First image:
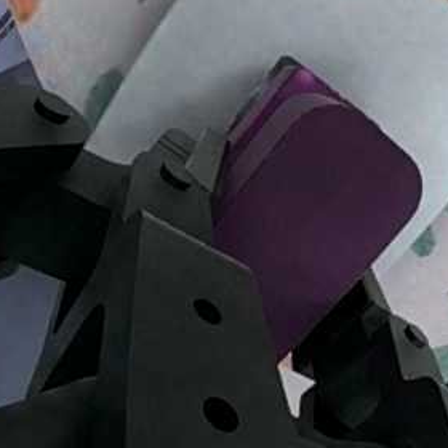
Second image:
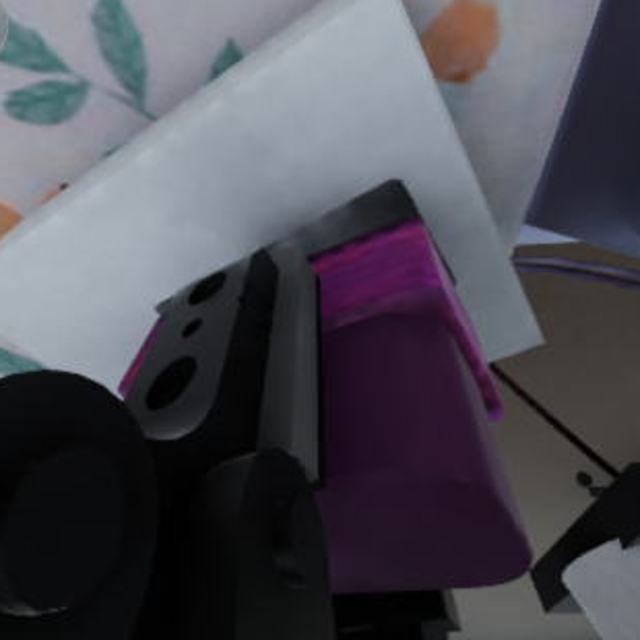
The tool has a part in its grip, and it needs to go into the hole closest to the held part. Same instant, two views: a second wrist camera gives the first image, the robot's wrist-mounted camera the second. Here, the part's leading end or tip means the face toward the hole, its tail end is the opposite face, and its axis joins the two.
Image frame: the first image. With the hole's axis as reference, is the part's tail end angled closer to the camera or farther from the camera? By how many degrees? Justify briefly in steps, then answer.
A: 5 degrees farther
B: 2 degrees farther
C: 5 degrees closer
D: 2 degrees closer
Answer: Leading end at [260, 196]
30 mm back along its center line: [271, 243]
If it were straight, that would be at [251, 246]
The difference has a component of 5.6 px closer to the camera
At about 4.49 px/mm, that's 5.6 / 4.49 = 1.2 mm
Its tail end leans asin(1.2 / 30) = 2° that way, so its leading end points farther from the camera
Answer: D

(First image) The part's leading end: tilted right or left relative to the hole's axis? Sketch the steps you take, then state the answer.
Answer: Leading end at [260, 196]
30 mm back along its center line: [271, 243]
If it were straight, that would be at [251, 246]
The difference has a component of 19.6 px right
At about 5.01 px/mm, that's 19.6 / 5.01 = 3.9 mm
Its tail end leans asin(3.9 / 30) = 7° that way, so its leading end points left
Answer: left

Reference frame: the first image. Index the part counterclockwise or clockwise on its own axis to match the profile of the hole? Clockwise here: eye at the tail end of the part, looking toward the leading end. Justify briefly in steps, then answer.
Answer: Across its leading end, its midline runs from [193, 281] to [337, 101]
Matched to the hole, that would run from [196, 283] to [334, 99]
So it's rolled about 2° clockwise
Answer: counterclockwise
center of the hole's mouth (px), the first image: [263, 183]
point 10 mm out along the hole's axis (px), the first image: [261, 195]
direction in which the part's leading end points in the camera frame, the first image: [-0.13, -0.31, 0.94]
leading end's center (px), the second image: [305, 325]
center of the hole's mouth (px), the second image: [302, 297]
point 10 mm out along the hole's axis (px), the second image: [304, 329]
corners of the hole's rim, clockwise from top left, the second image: [150, 307], [399, 174], [459, 286], [236, 381]
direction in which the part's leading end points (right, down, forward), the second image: [0.13, -0.52, 0.85]
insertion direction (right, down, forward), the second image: [0.00, -0.55, 0.84]
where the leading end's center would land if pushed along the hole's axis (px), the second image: [303, 296]
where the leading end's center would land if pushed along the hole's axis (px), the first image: [263, 185]

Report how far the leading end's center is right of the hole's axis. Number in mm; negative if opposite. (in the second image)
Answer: +0.3
